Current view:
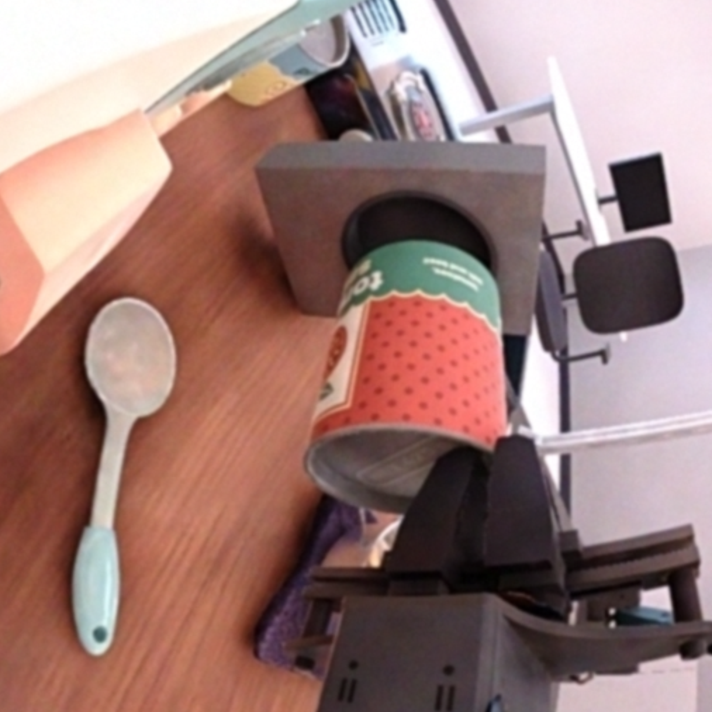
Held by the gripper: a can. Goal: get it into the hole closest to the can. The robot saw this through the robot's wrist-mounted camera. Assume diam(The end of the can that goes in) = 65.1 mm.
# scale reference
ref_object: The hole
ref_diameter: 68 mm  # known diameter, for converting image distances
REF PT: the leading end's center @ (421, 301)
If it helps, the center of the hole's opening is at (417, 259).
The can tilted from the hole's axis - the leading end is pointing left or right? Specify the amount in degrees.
Left, 7 degrees
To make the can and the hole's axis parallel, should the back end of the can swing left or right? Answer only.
Left
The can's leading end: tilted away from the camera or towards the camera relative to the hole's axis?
Away
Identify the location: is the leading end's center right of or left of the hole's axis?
Right
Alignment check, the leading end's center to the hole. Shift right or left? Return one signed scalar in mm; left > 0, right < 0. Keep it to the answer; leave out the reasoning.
7.1
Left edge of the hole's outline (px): (347, 237)
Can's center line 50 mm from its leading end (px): (412, 400)
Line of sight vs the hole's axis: 42 degrees
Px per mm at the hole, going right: 2.2
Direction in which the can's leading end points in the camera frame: [0.01, -0.68, 0.73]
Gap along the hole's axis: 26.1 mm
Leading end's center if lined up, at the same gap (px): (404, 298)
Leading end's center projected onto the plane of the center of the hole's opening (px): (432, 262)
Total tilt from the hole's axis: 8 degrees
